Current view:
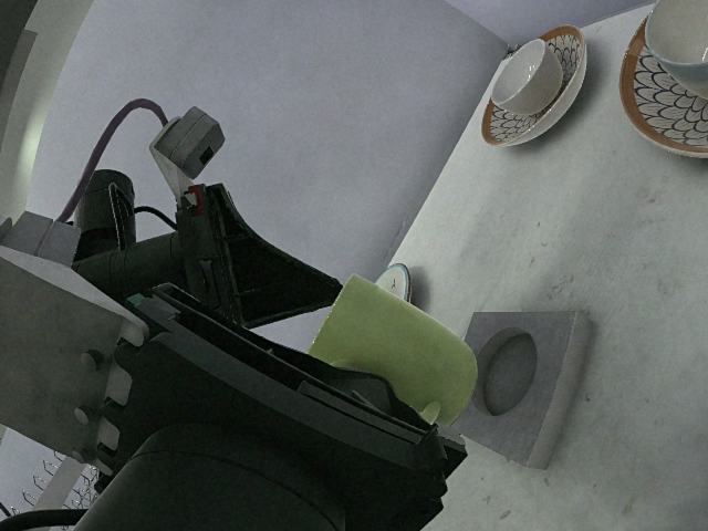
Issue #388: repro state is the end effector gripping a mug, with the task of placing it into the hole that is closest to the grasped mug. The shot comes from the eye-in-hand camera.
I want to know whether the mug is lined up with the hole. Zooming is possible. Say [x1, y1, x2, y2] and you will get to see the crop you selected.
[210, 151, 590, 531]
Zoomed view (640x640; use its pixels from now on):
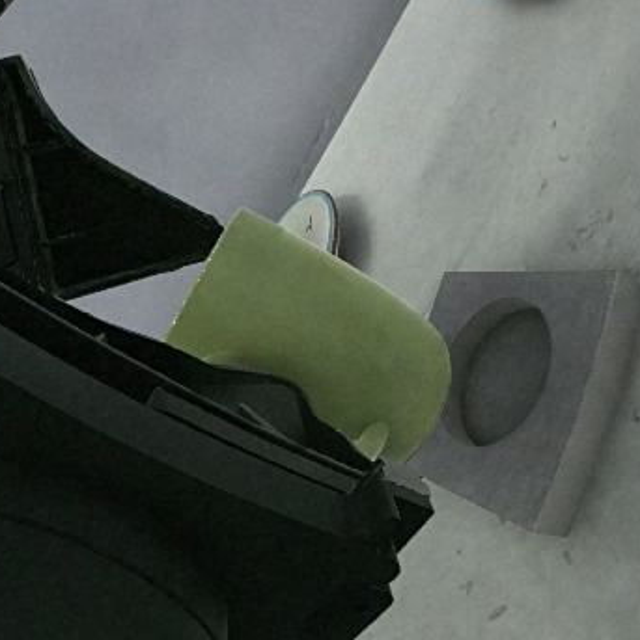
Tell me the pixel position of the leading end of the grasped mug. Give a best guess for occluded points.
(412, 411)
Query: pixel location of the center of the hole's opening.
(490, 370)
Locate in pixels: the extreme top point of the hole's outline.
(516, 296)
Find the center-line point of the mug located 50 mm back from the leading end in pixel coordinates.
(307, 359)
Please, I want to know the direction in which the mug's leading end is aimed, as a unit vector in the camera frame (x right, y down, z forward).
[0.88, 0.48, -0.05]
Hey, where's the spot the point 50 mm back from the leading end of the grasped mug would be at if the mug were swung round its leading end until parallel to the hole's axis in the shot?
(311, 375)
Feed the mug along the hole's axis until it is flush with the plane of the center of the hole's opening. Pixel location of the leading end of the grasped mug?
(482, 434)
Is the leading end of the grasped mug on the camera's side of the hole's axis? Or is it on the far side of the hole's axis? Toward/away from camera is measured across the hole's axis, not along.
camera's side
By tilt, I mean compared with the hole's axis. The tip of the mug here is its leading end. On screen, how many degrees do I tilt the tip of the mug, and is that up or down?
5°, up
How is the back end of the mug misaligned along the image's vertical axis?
Tilted up
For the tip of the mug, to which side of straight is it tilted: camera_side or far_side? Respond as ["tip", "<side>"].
["tip", "camera_side"]
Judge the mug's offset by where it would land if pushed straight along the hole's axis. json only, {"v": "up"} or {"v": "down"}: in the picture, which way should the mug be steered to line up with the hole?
{"v": "up"}
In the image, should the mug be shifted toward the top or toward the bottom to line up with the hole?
Toward the top
